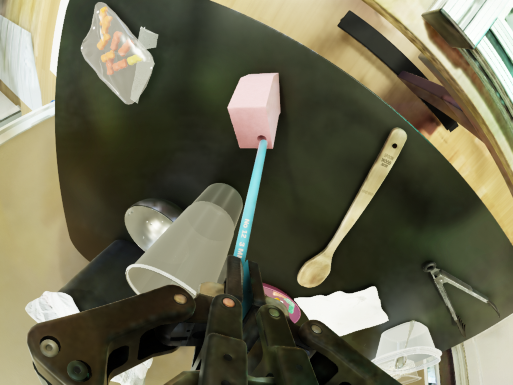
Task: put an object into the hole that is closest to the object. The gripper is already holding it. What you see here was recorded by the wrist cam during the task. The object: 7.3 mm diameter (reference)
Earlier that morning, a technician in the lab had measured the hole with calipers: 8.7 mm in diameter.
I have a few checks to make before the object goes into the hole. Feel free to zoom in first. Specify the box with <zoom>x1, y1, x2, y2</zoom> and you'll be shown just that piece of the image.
<zoom>220, 90, 320, 190</zoom>
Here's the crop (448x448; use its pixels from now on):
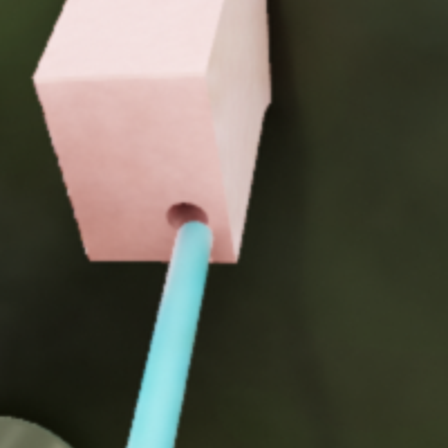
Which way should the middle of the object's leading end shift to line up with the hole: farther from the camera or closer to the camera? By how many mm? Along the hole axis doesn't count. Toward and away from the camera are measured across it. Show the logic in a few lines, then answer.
Leading end at (195, 233), hole at (187, 218)
Gap along the axis ≈ 4.3 mm
Pushed straight in, it lands at (199, 219)
Its miss has a component of 1.8 px closer to the camera
Scale that way ≈ 3.47 px/mm
Offset = 1.8 / 3.47 = 0.5 mm
Answer: 0.5 mm farther
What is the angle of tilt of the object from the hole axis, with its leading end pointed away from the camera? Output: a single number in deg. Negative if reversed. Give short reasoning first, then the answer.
If it were straight, the object would be seen about 46° from end-on
It's seen about 36° from end-on
Its back end leans 46 - 36 = 10° closer to the camera, so its leading end points farther from the camera
Answer: +10
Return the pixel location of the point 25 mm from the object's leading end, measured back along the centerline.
(178, 312)
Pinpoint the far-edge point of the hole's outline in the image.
(184, 232)
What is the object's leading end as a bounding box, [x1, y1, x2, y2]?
[177, 219, 213, 248]
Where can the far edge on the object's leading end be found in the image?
(192, 248)
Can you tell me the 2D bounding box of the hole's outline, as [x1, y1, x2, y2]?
[166, 202, 208, 233]
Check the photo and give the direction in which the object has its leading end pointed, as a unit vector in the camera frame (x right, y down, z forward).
[0.15, -0.73, 0.67]
